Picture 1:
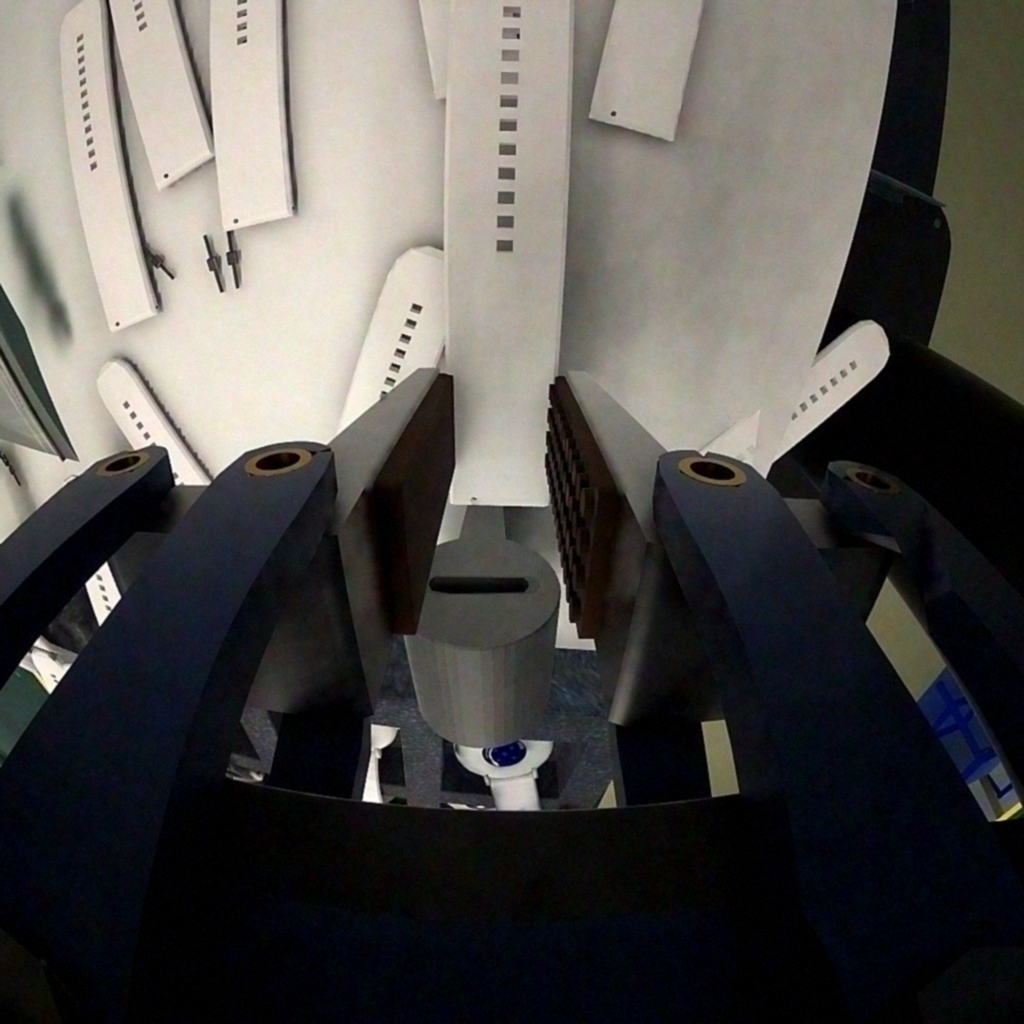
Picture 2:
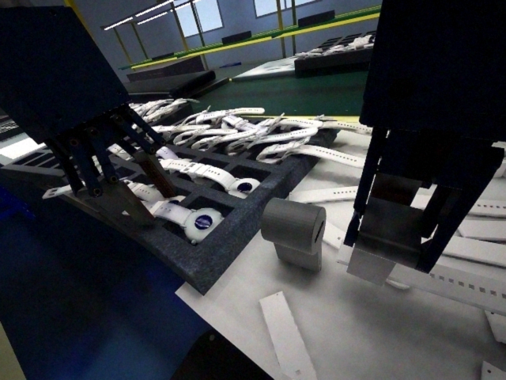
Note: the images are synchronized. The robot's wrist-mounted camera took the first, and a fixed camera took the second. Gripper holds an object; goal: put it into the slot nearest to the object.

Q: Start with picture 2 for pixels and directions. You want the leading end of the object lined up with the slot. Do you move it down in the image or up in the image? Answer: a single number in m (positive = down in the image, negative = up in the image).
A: -0.010
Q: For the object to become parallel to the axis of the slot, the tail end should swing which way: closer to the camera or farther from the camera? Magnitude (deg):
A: 0.6° farther
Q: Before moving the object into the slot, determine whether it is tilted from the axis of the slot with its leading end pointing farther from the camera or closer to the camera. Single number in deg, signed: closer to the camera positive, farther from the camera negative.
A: -0.6
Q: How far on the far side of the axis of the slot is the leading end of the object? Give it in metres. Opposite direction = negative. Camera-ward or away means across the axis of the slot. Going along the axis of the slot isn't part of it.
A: +0.005
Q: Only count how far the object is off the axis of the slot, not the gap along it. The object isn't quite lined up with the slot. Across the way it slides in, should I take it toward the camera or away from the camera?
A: toward
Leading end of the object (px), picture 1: (499, 503)
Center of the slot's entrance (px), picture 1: (478, 585)
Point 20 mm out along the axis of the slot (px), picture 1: (475, 512)
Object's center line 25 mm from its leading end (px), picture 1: (501, 398)
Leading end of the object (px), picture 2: (339, 249)
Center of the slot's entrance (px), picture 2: (319, 230)
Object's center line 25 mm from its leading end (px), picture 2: (376, 260)
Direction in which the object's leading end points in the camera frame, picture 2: [-0.84, -0.17, 0.52]
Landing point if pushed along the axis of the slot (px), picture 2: (318, 243)
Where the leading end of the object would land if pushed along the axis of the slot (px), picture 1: (499, 558)
